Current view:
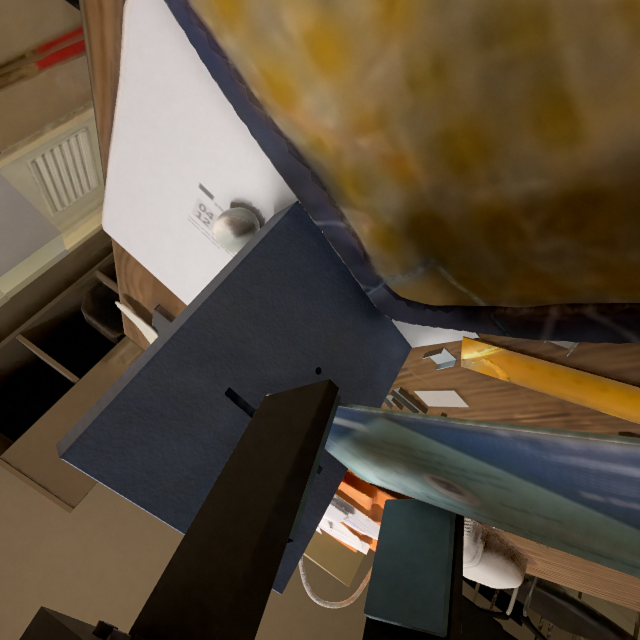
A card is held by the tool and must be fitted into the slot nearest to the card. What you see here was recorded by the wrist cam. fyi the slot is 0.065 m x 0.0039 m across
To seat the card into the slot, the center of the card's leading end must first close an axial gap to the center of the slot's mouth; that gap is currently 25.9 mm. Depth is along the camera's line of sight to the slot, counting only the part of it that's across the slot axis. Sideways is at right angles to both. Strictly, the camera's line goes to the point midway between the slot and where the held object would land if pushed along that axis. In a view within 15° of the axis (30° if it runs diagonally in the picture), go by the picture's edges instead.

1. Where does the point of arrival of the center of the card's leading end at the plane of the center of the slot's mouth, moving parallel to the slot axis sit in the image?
(282, 430)

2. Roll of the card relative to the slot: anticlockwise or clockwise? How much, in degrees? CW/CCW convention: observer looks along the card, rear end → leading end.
1° anticlockwise

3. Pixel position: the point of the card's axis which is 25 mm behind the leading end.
(356, 450)

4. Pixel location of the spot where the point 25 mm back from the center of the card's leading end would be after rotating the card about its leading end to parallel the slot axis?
(357, 451)

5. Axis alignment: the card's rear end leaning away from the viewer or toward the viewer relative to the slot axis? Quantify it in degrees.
1° toward

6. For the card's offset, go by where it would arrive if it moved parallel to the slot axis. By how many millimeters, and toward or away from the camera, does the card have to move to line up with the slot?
2.3 mm toward the camera.

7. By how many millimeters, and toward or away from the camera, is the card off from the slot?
2.3 mm away from the camera.

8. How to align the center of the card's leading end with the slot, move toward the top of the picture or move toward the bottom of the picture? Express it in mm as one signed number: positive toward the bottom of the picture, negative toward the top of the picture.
2.2

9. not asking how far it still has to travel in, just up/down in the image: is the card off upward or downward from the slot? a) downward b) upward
b

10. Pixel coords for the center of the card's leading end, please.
(315, 439)

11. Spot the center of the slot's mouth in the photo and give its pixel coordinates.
(277, 434)
